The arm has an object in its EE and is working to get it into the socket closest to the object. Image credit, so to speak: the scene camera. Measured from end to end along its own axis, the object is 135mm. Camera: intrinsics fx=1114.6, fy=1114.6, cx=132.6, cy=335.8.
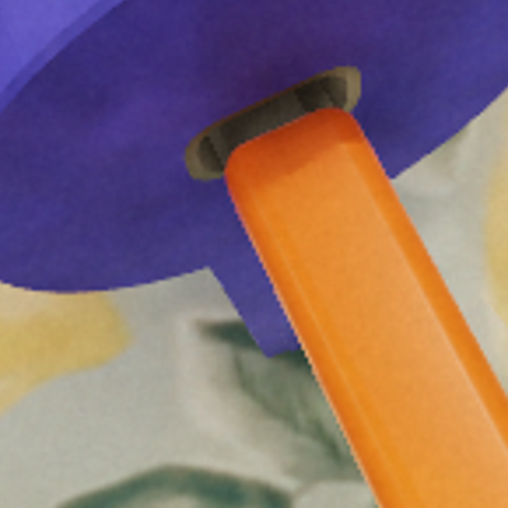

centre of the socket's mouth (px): (273, 126)
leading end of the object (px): (281, 137)
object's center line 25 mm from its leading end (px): (426, 420)
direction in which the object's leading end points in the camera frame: [-0.36, -0.86, 0.37]
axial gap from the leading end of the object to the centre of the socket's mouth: 1.8 mm
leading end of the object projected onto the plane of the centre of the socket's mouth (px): (271, 118)
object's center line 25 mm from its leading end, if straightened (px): (427, 425)

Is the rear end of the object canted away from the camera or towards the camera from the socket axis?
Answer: towards

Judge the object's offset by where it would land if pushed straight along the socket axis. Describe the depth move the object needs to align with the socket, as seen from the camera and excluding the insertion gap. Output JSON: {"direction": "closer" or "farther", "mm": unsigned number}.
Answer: {"direction": "farther", "mm": 1.5}

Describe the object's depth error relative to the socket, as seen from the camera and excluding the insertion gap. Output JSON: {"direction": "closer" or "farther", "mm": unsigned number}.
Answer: {"direction": "closer", "mm": 1.5}
